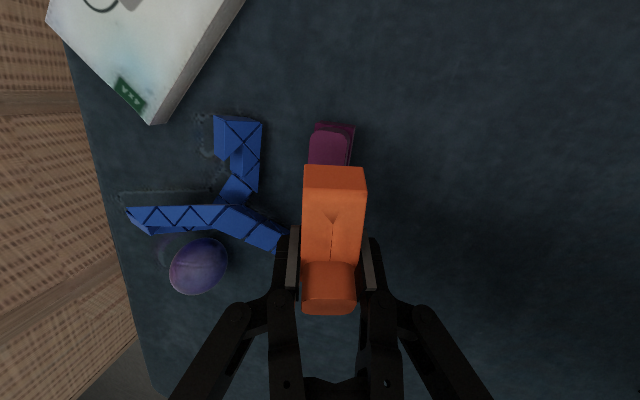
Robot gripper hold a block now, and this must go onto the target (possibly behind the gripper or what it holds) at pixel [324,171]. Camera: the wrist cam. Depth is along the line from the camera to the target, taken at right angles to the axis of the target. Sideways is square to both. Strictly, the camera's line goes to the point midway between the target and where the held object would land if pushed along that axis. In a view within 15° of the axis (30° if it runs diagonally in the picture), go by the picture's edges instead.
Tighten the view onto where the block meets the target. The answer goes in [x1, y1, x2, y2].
[210, 100, 470, 360]
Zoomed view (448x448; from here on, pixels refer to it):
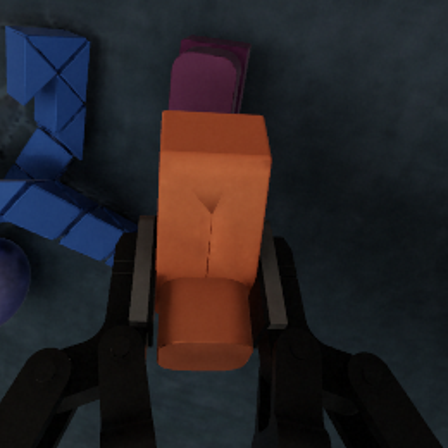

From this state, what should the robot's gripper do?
Swing the block's back end 21 degrees left and 18 degrees towards the camera, pivoting on its leading end. Move the block 13 mm left and 3 mm towards the camera. Then slide it straight on.
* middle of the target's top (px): (197,122)
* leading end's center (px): (203,179)
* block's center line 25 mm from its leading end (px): (205,239)
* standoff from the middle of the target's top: 41 mm
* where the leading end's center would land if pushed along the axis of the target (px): (220,140)
